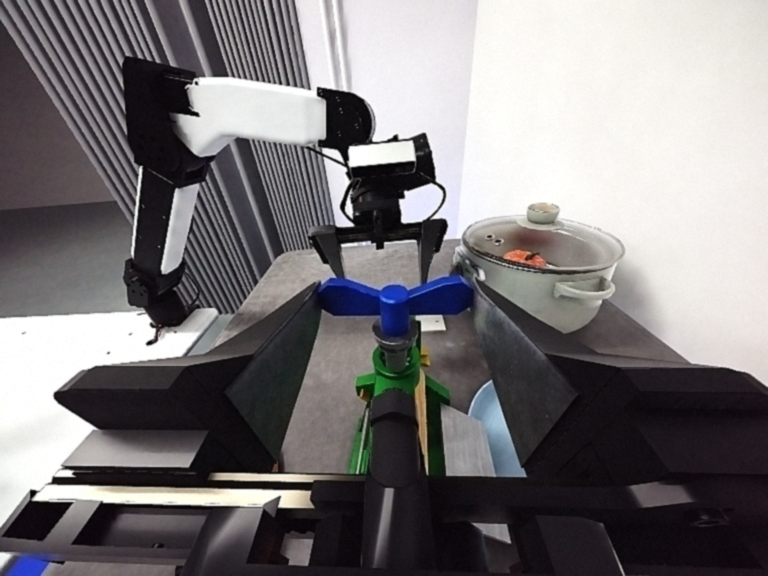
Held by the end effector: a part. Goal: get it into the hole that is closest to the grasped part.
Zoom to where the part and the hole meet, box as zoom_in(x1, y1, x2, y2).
zoom_in(320, 300, 440, 420)
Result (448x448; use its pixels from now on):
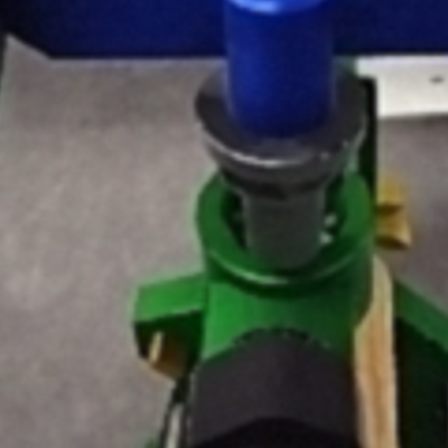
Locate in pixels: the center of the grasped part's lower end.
(284, 243)
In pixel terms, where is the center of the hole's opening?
(283, 206)
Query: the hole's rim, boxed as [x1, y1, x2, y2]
[224, 163, 343, 255]
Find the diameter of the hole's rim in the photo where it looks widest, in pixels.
120
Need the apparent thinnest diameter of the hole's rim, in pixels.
92
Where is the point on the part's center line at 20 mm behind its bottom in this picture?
(282, 153)
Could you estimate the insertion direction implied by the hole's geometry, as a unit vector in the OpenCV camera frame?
[0.07, 0.84, 0.54]
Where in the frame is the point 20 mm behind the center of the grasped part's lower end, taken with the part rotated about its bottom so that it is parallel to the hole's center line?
(278, 151)
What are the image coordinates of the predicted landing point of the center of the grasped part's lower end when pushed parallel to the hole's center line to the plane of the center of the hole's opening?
(285, 255)
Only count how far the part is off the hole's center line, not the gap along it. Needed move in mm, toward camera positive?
-10.0 mm
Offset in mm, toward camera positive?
10.0 mm
